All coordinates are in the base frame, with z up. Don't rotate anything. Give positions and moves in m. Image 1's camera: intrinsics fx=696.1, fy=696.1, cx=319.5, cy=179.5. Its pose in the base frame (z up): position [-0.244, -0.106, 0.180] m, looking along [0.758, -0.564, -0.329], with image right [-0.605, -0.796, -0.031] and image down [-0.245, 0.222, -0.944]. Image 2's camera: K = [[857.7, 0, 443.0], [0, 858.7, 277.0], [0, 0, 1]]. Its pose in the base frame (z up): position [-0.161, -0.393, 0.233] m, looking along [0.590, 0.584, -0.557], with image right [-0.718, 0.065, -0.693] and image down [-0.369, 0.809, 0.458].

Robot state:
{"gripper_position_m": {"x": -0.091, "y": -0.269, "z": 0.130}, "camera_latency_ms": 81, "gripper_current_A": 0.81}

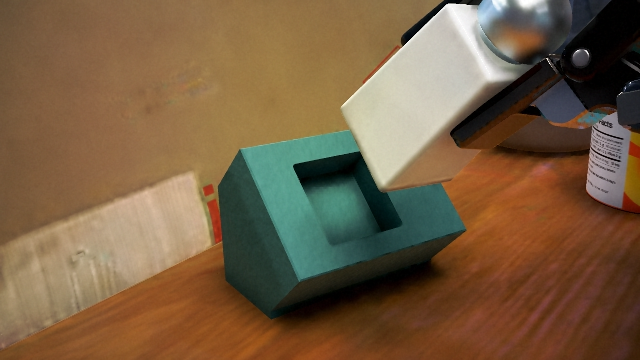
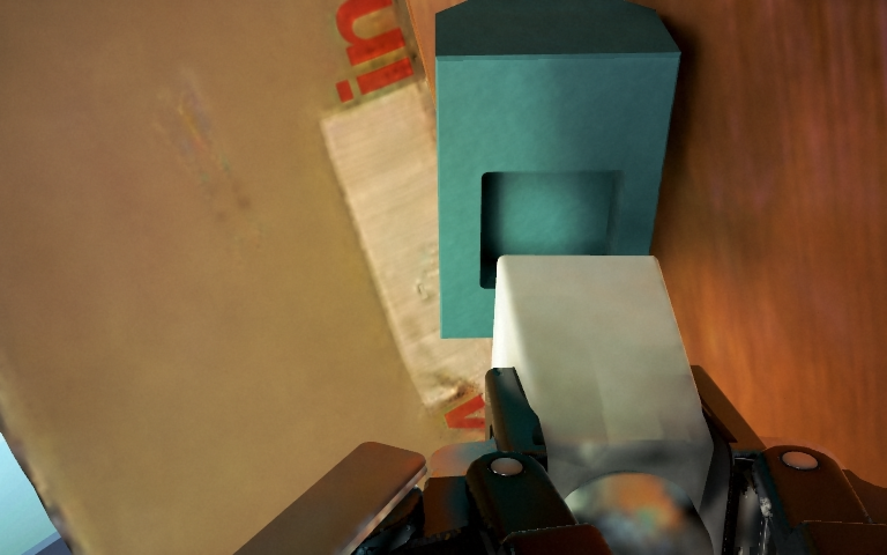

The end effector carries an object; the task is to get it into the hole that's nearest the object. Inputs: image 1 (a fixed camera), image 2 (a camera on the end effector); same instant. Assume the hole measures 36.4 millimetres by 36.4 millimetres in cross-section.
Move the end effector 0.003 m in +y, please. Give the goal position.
{"x": -0.091, "y": -0.266, "z": 0.130}

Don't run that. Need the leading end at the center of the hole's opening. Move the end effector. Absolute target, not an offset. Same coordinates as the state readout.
{"x": -0.064, "y": -0.269, "z": 0.104}
